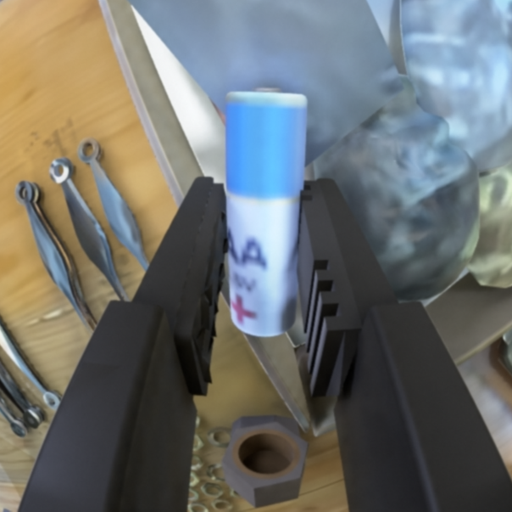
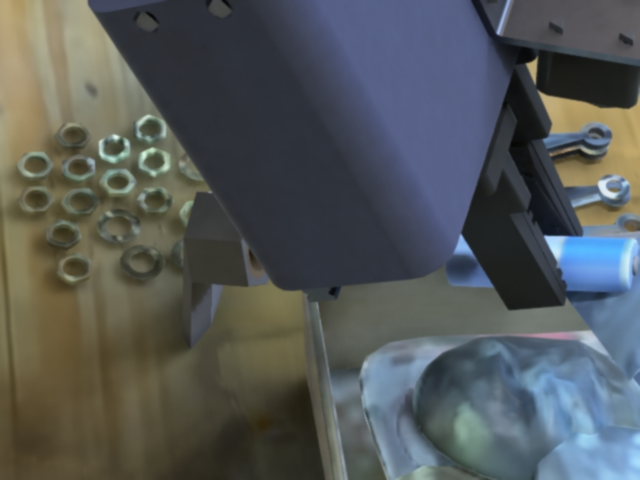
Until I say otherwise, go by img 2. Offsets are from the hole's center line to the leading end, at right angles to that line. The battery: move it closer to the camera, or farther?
Closer
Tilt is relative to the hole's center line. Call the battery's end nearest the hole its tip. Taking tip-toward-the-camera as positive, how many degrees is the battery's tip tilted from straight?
-2.6 degrees
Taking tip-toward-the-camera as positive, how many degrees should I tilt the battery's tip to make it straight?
2.6 degrees
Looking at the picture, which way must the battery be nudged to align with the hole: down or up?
Up
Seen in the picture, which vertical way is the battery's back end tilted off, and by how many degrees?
Up, 1.8°
